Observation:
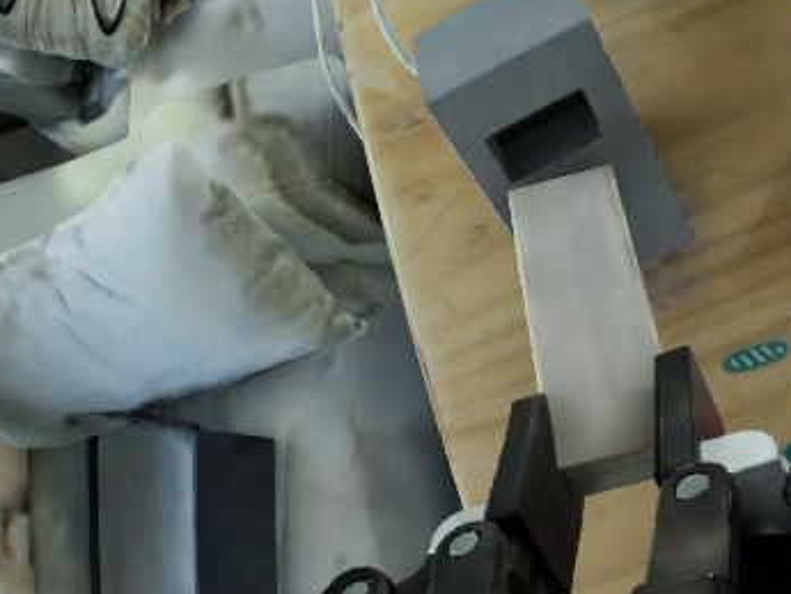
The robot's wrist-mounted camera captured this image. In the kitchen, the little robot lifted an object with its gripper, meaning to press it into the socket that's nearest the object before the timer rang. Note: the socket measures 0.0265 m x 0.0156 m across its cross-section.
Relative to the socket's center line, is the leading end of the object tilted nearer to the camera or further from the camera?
nearer
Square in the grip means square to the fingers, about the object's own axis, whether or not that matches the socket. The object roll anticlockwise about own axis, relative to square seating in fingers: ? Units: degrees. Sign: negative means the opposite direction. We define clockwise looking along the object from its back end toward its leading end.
-10.9
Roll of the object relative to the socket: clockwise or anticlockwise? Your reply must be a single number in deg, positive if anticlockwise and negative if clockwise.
-10.9
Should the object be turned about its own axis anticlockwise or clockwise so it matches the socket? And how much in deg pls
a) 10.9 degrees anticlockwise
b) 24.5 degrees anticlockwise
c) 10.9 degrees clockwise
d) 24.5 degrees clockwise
a
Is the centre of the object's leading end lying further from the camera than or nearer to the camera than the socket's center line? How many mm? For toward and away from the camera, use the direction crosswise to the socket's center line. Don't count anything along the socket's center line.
12.5 mm further
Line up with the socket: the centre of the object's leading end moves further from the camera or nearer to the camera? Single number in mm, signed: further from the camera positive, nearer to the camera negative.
-12.5
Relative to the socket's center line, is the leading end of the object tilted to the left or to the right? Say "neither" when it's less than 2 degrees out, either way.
right
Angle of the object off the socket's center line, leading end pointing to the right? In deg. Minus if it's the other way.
7.1
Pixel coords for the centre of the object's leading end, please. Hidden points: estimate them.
[565, 197]
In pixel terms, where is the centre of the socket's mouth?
[545, 137]
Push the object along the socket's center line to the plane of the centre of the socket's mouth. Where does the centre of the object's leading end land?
[556, 176]
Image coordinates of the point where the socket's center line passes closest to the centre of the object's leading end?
[553, 156]
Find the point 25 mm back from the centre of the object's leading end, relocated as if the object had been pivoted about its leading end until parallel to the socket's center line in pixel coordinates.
[590, 260]
